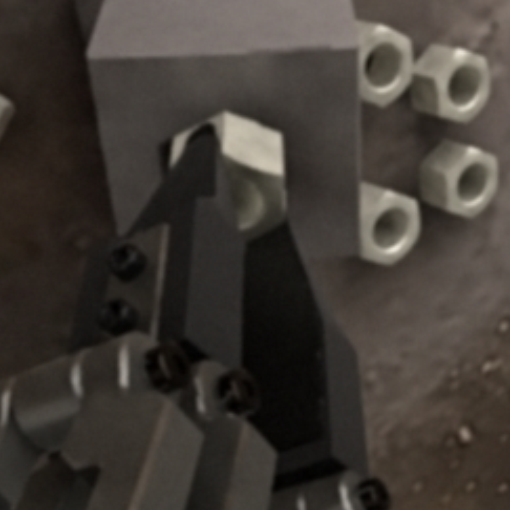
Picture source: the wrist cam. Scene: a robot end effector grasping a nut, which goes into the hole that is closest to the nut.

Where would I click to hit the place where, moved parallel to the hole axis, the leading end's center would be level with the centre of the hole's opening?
(231, 137)
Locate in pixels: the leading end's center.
(230, 154)
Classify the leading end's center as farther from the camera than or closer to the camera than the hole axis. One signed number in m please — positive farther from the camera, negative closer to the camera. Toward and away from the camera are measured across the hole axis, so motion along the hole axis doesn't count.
-0.0080
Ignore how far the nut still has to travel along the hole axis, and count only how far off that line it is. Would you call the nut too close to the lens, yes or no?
Yes
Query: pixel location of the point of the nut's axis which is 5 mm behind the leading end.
(229, 171)
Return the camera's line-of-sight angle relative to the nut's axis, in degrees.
40°
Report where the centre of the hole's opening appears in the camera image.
(216, 168)
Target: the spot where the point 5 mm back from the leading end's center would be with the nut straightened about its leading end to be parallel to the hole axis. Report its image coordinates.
(229, 170)
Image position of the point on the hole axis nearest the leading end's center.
(215, 186)
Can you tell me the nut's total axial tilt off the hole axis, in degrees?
3°
